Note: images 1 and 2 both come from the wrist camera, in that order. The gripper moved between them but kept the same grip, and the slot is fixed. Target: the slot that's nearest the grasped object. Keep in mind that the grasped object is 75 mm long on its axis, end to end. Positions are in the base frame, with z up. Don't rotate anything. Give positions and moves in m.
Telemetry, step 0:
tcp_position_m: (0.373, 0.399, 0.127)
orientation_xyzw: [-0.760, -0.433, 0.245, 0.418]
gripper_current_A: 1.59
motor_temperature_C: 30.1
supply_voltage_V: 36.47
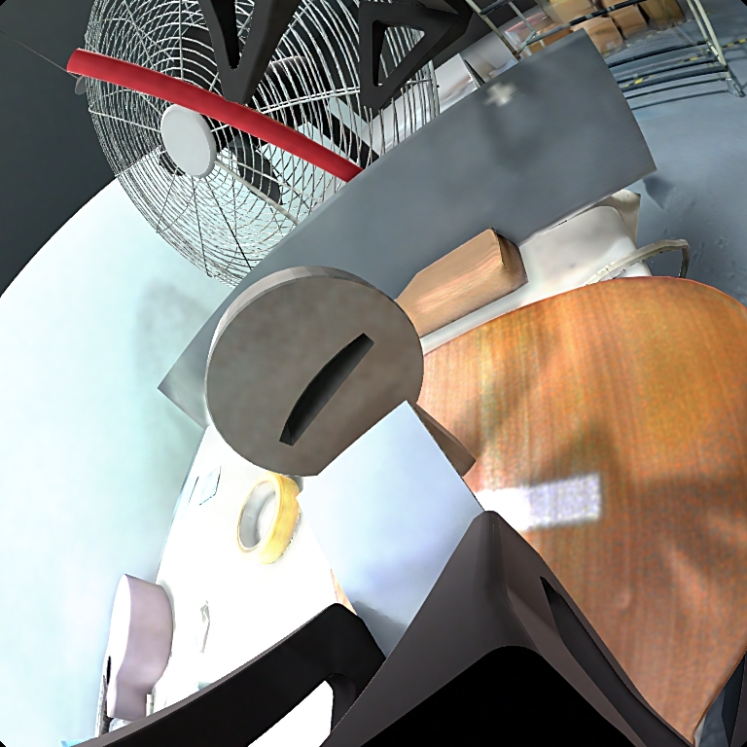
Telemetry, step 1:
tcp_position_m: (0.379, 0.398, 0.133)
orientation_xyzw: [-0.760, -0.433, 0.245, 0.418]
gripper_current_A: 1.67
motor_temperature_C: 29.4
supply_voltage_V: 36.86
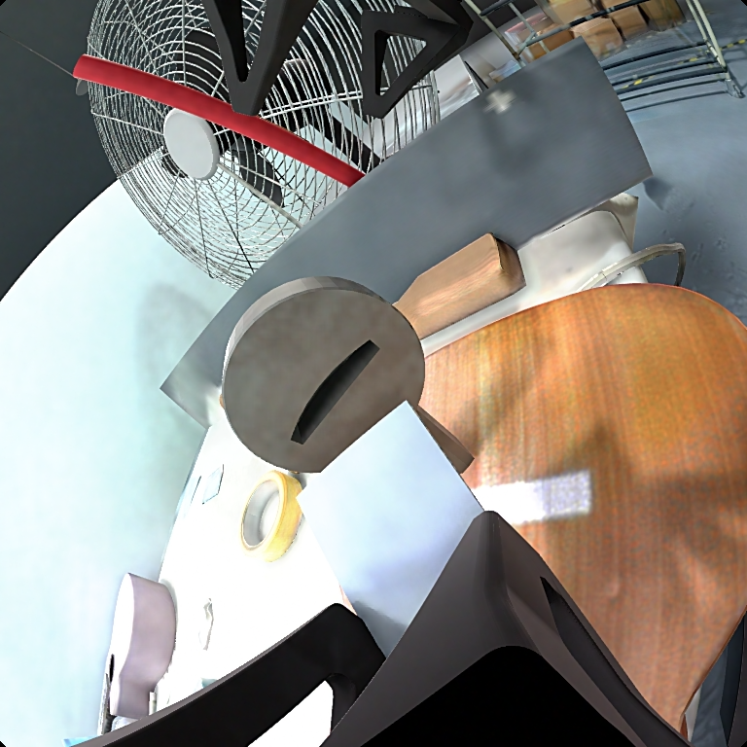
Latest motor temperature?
29.4 C

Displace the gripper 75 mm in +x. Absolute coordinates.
(0.454, 0.398, 0.133)
